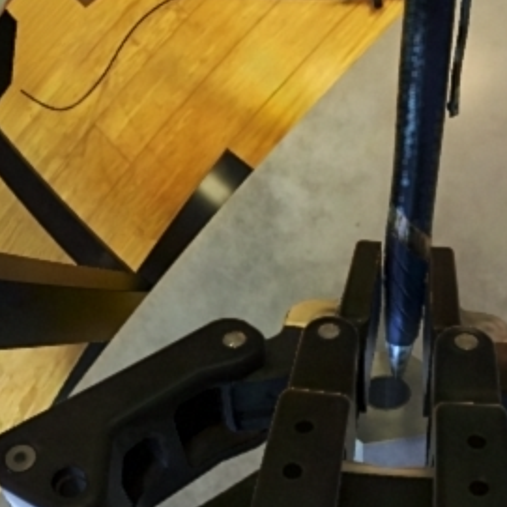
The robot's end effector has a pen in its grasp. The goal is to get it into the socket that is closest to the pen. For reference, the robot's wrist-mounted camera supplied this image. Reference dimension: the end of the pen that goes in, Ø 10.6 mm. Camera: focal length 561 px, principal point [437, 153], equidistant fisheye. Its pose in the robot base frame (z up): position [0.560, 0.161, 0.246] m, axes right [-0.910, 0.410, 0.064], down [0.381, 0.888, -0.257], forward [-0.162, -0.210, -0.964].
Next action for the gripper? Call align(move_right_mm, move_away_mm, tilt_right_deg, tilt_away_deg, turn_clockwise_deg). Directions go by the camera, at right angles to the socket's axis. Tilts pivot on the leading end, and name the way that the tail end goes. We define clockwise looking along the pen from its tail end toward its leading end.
align(-3.4, -5.5, -1, 0, 0)

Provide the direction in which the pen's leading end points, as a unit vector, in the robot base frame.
[0.40, 0.73, -0.56]

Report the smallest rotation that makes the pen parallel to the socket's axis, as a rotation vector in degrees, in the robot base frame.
[0, 1, 1]

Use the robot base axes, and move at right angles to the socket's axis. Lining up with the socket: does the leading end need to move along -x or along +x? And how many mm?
+x, 4.4 mm
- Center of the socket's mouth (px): [385, 392]
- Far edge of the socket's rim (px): [386, 376]
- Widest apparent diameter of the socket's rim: 46 px
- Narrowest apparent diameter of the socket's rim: 31 px
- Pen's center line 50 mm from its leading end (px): [410, 227]
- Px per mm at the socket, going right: 3.5
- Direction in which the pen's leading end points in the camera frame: [-0.10, 0.94, 0.32]
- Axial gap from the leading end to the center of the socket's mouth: 1.6 mm
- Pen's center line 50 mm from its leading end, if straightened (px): [407, 227]
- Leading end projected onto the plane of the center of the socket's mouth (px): [397, 380]
